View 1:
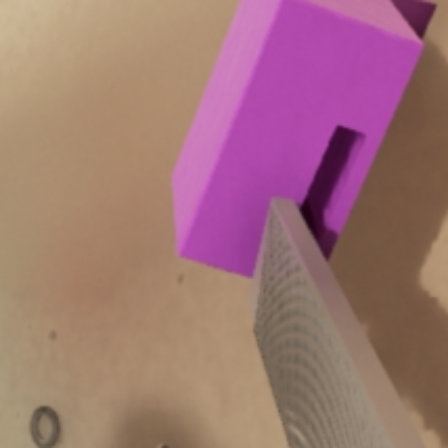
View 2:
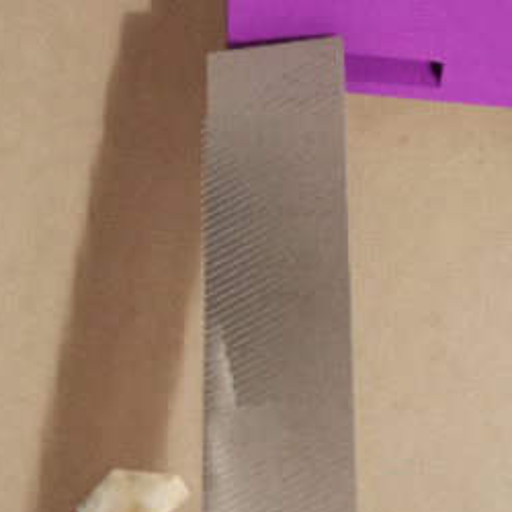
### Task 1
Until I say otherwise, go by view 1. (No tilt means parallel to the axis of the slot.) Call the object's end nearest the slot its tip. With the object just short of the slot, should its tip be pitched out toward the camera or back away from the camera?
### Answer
Out toward the camera
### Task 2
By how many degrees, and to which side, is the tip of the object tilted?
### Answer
4° to the left
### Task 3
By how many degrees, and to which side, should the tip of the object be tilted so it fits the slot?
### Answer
4° to the right
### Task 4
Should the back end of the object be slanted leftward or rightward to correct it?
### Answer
It should be slanted leftward.
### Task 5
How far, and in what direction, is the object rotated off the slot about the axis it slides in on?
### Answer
7 degrees counterclockwise
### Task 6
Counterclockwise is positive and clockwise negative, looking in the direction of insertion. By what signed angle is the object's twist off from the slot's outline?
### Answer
+7°
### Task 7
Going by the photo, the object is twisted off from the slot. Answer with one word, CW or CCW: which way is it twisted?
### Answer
CCW
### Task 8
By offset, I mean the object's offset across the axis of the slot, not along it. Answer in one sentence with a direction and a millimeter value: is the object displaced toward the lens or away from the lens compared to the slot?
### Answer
It is displaced 7.5 mm away from the lens.
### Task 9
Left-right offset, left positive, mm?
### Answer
13.0 mm
